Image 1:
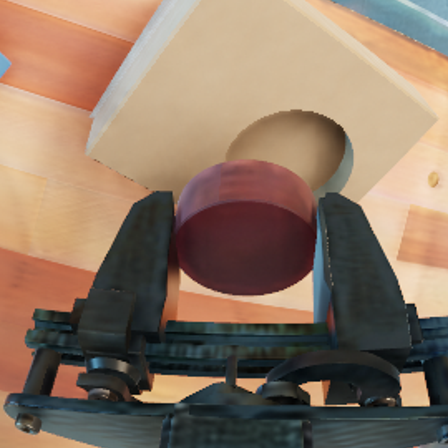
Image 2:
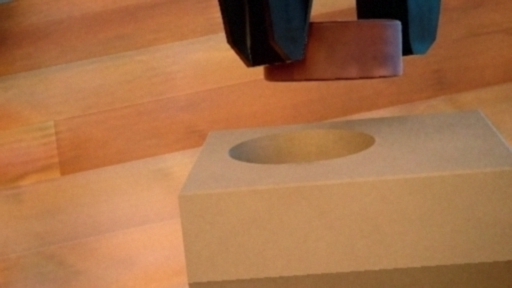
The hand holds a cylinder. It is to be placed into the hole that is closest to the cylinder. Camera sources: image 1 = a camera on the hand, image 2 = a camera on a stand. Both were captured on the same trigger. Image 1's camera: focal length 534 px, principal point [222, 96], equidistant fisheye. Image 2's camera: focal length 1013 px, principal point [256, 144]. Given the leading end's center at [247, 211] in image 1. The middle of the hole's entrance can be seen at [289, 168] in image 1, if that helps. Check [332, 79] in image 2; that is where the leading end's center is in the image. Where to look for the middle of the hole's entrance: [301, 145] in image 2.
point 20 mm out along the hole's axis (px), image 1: [301, 208]
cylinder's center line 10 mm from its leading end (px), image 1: [246, 236]
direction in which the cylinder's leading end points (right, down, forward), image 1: [0.05, -0.53, 0.84]
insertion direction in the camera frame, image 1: [-0.07, -0.46, 0.88]
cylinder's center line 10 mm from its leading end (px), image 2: [331, 45]
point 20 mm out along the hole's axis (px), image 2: [295, 77]
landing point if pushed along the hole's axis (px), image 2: [337, 134]
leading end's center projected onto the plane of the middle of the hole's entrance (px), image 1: [241, 177]
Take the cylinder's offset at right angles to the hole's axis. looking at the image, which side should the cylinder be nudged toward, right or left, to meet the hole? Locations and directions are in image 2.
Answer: left
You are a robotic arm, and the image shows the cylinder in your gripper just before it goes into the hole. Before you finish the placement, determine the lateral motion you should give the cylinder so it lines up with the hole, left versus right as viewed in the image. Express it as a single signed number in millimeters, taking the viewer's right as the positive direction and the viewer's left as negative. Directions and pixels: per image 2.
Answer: -10.8 mm
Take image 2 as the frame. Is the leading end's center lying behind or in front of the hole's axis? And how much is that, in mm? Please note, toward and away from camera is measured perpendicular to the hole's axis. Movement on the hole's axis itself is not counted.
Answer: 11.1 mm behind
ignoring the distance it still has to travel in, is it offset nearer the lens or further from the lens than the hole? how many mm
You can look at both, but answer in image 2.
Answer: further from the lens, 11.1 mm
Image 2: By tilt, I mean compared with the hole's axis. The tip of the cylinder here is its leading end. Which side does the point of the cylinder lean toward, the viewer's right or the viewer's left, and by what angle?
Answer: The viewer's left, 3.0°
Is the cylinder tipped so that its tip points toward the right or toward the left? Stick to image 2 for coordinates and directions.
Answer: Its tip points toward the left.
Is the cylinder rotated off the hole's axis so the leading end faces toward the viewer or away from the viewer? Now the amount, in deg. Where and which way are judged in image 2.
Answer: 7.7 deg toward
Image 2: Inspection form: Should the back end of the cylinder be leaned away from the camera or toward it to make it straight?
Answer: The back end should be leaned 7.7° toward the camera.
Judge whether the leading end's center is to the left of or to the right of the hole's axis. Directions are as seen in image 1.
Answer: left
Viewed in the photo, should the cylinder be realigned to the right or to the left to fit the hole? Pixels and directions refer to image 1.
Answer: Right
